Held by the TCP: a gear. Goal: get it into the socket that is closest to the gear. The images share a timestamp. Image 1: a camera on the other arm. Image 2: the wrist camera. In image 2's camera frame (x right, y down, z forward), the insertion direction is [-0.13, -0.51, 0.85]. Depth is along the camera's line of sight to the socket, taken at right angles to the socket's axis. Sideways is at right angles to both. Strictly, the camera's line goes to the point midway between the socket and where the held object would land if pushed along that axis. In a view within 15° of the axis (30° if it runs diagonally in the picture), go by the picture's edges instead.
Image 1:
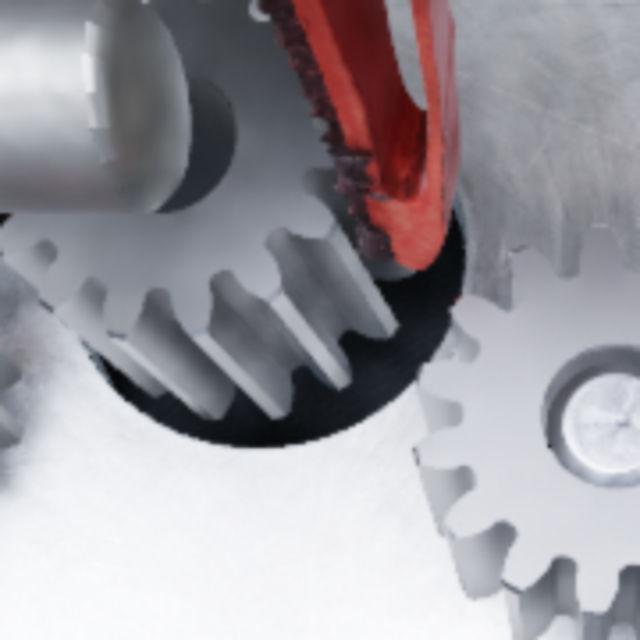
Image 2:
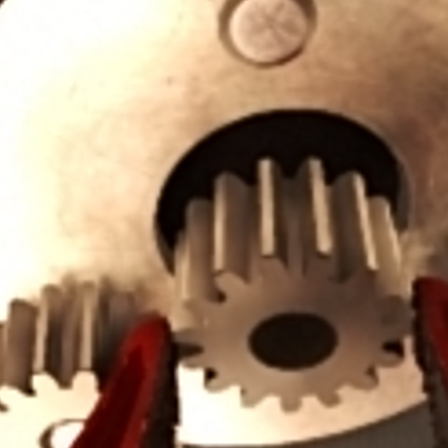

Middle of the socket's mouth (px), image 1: (265, 254)
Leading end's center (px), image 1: (252, 255)
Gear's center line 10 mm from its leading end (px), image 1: (221, 215)
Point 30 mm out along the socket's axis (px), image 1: (199, 107)
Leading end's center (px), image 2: (287, 243)
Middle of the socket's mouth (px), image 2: (284, 221)
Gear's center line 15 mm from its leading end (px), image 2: (290, 298)
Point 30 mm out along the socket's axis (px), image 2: (310, 325)
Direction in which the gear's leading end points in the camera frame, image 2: [-0.02, -0.58, 0.82]
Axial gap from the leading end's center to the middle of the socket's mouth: 4.0 mm
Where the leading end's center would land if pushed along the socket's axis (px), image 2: (284, 230)
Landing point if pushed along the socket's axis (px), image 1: (259, 271)
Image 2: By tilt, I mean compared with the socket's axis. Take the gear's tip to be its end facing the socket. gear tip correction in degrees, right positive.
-6.8
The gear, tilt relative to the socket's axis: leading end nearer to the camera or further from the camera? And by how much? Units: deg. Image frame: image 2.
2.9° nearer
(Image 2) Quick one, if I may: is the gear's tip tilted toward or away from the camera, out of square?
Toward
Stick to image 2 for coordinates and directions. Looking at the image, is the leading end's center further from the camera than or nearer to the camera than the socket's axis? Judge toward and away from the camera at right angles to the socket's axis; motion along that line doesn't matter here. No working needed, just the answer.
Further
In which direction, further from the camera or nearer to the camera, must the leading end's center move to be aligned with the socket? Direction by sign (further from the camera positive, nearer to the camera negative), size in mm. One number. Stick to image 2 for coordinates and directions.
-2.2
